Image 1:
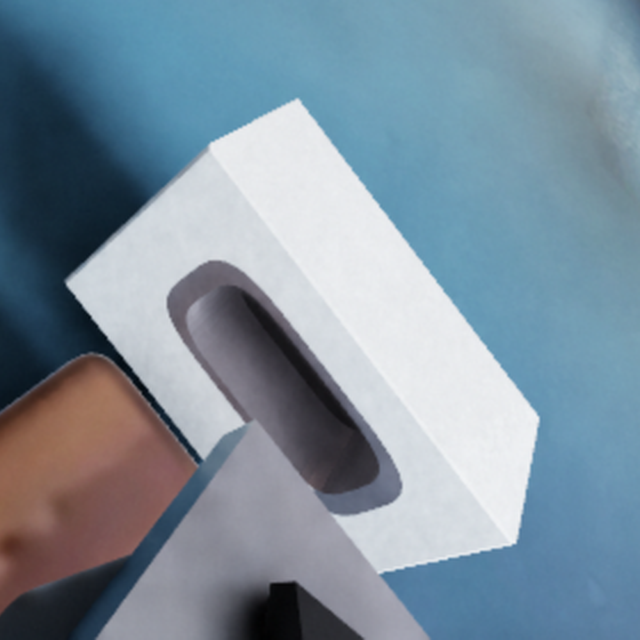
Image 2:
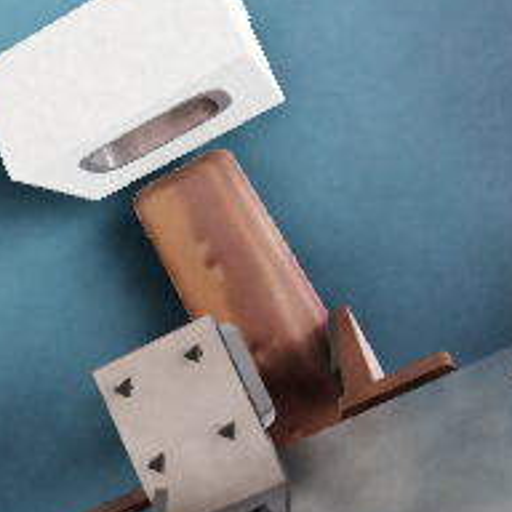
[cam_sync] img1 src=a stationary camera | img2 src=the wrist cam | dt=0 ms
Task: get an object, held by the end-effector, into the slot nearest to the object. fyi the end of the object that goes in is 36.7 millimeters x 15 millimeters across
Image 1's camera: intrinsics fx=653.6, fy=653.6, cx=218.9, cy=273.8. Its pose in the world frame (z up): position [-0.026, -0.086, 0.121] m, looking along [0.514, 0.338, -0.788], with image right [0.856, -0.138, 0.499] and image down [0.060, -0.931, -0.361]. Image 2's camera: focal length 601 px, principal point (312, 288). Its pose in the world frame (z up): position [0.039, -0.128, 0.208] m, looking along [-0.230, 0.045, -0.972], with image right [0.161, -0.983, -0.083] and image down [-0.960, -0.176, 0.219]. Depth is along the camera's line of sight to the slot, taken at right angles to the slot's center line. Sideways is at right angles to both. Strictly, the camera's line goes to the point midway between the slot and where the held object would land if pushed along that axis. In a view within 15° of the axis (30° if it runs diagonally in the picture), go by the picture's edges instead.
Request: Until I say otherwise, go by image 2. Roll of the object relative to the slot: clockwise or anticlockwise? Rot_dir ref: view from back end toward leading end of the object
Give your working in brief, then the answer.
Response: Across its leading end, its midline runs from (134, 193) to (221, 145)
Matched to the slot, that would run from (135, 193) to (220, 145)
So it's rolled about 2° clockwise
=> Clockwise
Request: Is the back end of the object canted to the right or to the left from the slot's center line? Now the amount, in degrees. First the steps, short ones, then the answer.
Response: Leading end at (177, 169)
50 mm back along its center line: (252, 305)
If it were straight, that would be at (241, 311)
The difference has a component of 12.8 px to the right
At about 3.11 px/mm, that's 12.8 / 3.11 = 4.1 mm
Its back end leans asin(4.1 / 50) = 5° that way, so its leading end points to the left
=> 5 deg right
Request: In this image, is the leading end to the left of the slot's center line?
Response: No
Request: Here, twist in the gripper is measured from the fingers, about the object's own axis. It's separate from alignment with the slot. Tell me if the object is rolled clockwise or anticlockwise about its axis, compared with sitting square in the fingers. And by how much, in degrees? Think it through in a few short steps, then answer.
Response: Across its leading end, its midline runs from (134, 193) to (221, 145)
Square in the fingers, that would run from (135, 193) to (220, 145)
So it's rolled about 2° clockwise
=> 2 deg clockwise
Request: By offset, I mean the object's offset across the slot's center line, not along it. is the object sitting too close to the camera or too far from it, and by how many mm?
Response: too far from the camera, 25.5 mm
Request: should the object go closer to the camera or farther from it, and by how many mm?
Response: closer to the camera, 25.5 mm
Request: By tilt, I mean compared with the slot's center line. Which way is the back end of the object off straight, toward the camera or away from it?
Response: Away from the camera, by 11°.
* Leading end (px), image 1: (153, 425)
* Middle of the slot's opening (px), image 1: (279, 393)
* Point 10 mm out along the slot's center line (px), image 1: (250, 432)
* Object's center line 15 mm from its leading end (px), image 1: (91, 486)
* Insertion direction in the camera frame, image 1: [0.48, -0.41, 0.77]
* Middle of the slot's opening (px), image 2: (156, 133)
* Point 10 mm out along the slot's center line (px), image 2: (170, 165)
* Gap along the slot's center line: 3.2 mm
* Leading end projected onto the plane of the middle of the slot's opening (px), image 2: (173, 160)
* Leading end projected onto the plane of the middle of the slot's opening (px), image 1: (163, 414)
